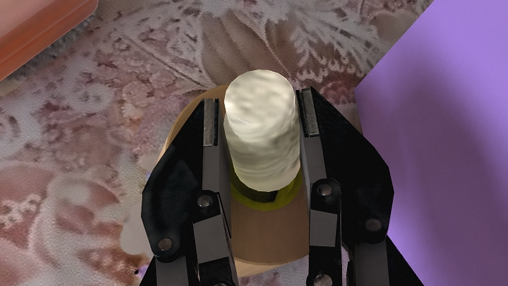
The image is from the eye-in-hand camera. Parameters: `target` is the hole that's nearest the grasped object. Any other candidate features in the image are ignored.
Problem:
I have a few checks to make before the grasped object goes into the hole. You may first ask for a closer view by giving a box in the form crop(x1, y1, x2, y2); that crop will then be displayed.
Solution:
crop(170, 50, 390, 270)
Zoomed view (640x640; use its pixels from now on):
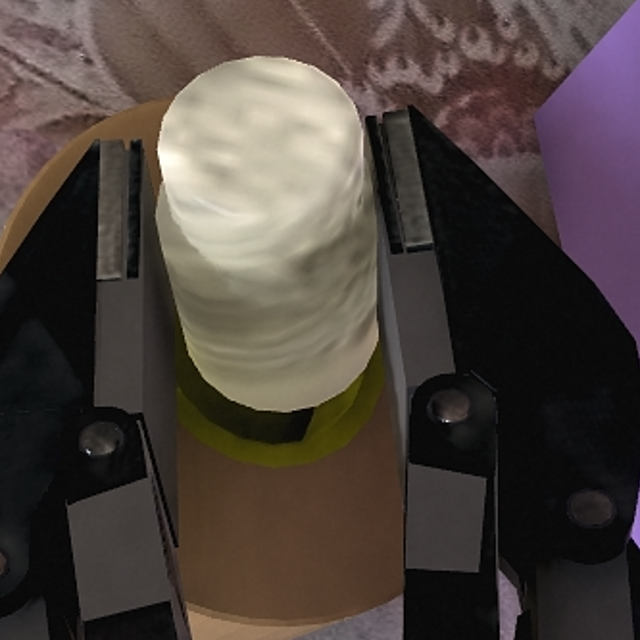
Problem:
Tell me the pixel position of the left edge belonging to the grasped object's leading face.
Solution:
(186, 335)
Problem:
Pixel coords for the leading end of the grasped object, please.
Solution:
(282, 327)
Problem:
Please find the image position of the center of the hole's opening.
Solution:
(266, 338)
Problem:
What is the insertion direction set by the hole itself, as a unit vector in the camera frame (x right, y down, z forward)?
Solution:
[-0.33, 0.37, 0.86]
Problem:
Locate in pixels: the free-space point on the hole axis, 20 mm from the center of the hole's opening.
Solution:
(322, 284)
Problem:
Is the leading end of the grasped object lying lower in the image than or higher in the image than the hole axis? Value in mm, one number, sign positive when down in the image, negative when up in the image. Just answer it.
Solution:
0
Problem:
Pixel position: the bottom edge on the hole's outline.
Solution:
(267, 444)
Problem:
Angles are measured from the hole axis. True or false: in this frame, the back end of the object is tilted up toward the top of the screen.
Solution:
True
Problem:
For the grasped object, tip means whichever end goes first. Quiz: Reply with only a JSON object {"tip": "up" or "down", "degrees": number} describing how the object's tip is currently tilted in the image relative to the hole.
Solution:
{"tip": "down", "degrees": 7}
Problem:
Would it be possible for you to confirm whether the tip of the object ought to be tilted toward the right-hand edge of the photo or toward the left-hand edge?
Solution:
It ought to be tilted toward the left-hand edge.
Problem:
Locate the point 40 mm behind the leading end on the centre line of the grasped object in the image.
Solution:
(261, 152)
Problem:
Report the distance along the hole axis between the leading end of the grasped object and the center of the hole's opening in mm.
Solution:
5 mm
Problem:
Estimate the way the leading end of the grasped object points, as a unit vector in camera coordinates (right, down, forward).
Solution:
[0.08, 0.51, 0.86]
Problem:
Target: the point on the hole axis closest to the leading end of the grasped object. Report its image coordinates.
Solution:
(279, 325)
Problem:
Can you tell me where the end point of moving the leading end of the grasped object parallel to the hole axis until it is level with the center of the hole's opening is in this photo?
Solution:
(268, 340)
